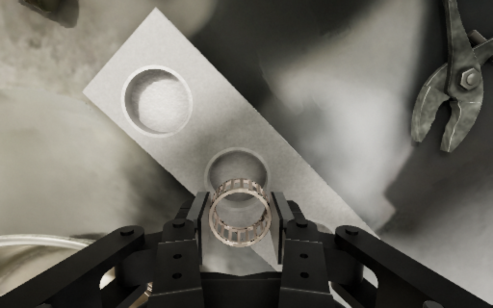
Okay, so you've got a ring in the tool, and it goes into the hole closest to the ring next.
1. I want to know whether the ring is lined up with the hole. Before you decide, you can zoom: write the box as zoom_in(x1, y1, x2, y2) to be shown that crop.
zoom_in(160, 110, 320, 270)
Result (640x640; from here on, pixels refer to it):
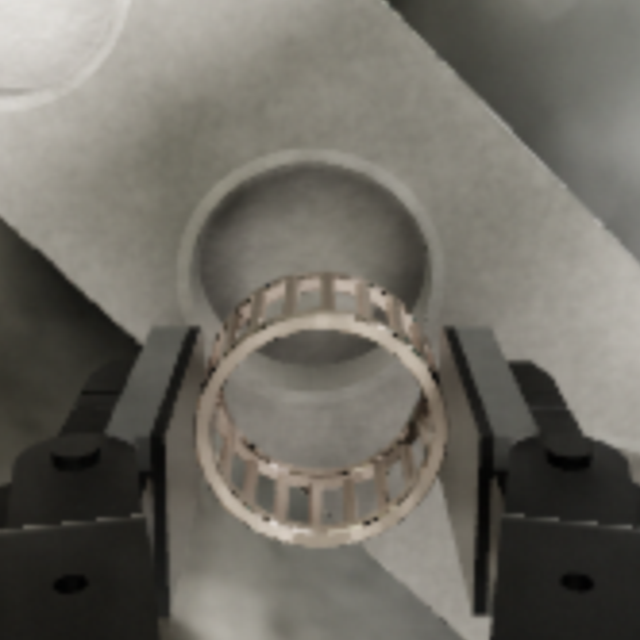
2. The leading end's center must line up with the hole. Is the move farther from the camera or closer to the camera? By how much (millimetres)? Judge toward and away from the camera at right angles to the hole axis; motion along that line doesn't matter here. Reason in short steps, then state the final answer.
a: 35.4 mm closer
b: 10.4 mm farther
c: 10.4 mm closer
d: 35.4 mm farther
Leading end at (321, 379), hole at (310, 279)
Gap along the axis ≈ 14.9 mm
Pushed straight in, it lands at (322, 342)
Its miss has a component of 61.9 px farther from the camera
Scale that way ≈ 5.97 px/mm
Offset = 61.9 / 5.97 = 10.4 mm
Final answer: c
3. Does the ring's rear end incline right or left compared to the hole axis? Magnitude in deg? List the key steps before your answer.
Leading end at (321, 379)
10 mm back along its center line: (321, 407)
If it were straight, that would be at (320, 407)
The difference has a component of 1.2 px right
At about 7.28 px/mm, that's 1.2 / 7.28 = 0.2 mm
Its rear end leans asin(0.2 / 10) = 1° that way, so its leading end points left
Final answer: 1° right
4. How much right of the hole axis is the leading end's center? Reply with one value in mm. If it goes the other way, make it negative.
2.4
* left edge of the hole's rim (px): (189, 273)
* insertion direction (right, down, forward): [-0.01, -0.22, 0.98]
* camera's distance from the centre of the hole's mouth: 17.6 cm
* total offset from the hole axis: 10.6 mm
